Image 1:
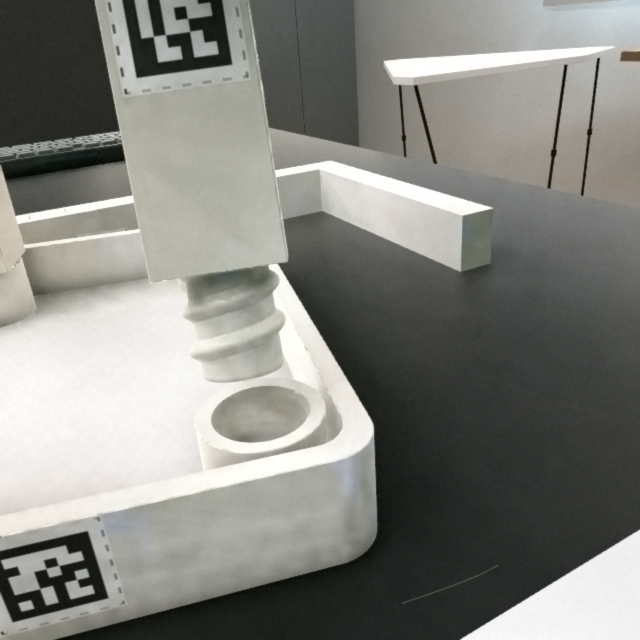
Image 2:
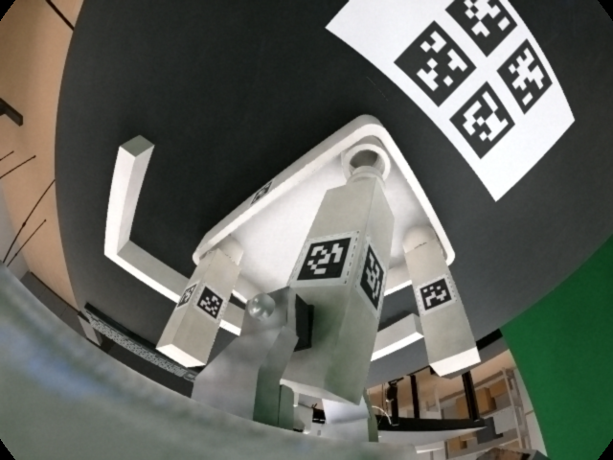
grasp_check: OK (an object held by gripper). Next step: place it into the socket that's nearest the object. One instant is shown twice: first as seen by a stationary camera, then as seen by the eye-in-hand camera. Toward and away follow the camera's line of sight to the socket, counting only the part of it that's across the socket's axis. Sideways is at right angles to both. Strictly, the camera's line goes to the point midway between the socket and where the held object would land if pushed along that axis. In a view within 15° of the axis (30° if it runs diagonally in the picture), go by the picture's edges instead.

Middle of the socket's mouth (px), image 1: (260, 412)
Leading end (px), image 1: (244, 372)
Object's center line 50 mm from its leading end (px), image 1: (208, 164)
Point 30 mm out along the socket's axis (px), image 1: (245, 302)
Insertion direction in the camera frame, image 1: [0.07, 0.90, 0.43]
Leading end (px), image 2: (367, 178)
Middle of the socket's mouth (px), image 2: (367, 166)
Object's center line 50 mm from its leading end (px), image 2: (353, 235)
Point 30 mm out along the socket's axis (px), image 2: (372, 187)
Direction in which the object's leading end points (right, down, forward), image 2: [0.31, -0.71, 0.63]
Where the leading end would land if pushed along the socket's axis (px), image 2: (365, 171)
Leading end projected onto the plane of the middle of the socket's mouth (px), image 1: (249, 408)
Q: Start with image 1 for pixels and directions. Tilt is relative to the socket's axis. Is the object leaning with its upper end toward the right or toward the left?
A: Its upper end is leaning toward the left.
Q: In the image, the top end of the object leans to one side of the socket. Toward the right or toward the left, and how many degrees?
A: Toward the left, 2°
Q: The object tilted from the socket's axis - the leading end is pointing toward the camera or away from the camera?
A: Toward
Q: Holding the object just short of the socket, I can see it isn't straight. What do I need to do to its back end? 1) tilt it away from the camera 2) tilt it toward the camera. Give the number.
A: 2
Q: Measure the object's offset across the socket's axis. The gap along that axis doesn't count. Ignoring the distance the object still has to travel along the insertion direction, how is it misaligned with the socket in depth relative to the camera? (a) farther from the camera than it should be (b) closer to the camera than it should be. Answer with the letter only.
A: a
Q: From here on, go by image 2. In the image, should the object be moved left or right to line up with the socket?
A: Right
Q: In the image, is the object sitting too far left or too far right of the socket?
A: Left
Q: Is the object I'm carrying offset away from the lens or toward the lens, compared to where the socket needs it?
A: It's offset away from the lens.
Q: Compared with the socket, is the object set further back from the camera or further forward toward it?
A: Further back
